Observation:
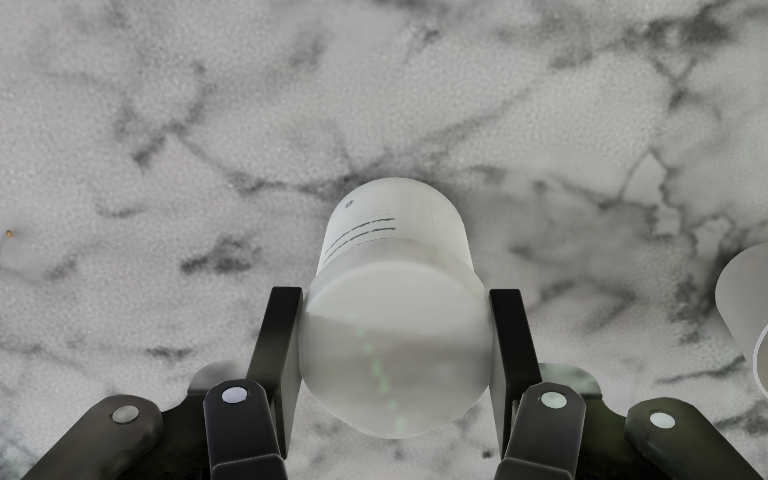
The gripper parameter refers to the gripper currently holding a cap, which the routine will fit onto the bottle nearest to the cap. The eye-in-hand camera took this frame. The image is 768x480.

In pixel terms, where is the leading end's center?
(396, 324)
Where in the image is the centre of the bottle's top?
(393, 374)
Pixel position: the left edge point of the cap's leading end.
(301, 322)
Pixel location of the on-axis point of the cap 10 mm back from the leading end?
(396, 345)
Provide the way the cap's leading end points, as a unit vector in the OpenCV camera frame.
[0.03, -0.39, 0.92]
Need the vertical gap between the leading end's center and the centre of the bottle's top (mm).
8.3 mm
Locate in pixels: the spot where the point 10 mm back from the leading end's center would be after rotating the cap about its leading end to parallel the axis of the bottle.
(396, 344)
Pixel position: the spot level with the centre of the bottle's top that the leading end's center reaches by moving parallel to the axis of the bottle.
(397, 309)
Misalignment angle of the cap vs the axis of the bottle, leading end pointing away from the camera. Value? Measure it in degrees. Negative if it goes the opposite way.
-2
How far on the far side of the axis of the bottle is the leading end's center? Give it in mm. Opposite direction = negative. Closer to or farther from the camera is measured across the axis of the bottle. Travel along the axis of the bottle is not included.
-19.3
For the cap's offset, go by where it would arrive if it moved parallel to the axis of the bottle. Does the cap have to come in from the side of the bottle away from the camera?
No
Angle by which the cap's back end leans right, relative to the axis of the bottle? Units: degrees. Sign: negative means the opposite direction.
0
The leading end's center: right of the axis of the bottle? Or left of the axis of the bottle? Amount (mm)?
right, 0.5 mm
